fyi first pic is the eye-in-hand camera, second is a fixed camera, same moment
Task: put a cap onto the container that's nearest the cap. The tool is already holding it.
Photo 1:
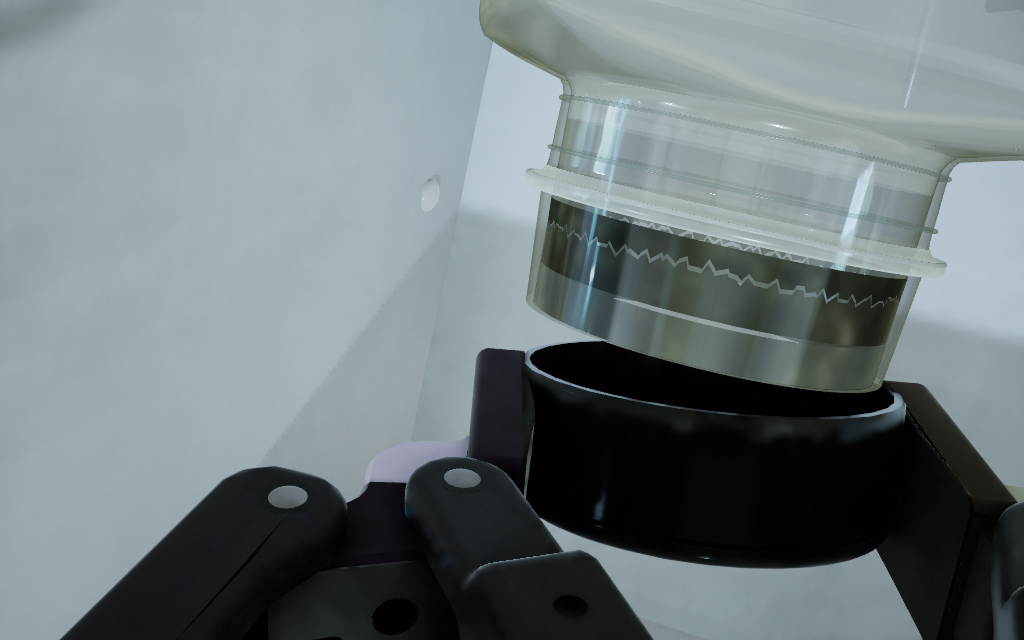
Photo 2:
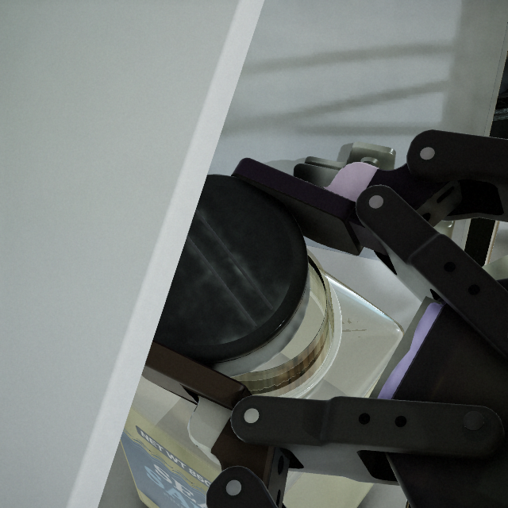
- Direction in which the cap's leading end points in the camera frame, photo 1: [0.08, -0.99, -0.14]
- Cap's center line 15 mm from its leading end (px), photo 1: [696, 474]
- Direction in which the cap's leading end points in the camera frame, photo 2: [0.07, 0.36, 0.93]
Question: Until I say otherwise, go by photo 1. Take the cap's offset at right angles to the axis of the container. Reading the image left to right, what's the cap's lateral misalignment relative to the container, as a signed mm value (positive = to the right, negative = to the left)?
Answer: +2 mm
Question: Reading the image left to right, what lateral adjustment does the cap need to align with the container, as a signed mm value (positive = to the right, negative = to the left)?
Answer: -2 mm
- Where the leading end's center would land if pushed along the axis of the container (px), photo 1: [717, 332]
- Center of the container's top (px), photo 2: [247, 299]
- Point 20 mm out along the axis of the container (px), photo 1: [665, 475]
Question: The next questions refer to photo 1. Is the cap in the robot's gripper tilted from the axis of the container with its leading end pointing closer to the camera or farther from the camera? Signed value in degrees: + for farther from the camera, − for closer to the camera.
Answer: 0
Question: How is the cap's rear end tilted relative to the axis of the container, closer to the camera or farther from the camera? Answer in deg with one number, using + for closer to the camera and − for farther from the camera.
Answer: 0
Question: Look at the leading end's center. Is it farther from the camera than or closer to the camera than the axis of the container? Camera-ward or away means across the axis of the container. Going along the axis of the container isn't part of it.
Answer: Farther
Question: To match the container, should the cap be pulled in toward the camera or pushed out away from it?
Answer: Pulled in
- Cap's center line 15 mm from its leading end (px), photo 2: [209, 269]
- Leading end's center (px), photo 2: [214, 287]
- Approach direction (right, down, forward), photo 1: [0.21, -0.96, -0.17]
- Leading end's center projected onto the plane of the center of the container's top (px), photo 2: [215, 297]
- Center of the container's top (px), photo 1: [699, 337]
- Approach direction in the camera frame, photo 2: [0.03, 0.48, 0.88]
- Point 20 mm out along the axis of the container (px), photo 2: [244, 267]
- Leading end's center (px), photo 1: [707, 373]
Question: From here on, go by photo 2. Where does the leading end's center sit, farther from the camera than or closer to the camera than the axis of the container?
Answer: Farther
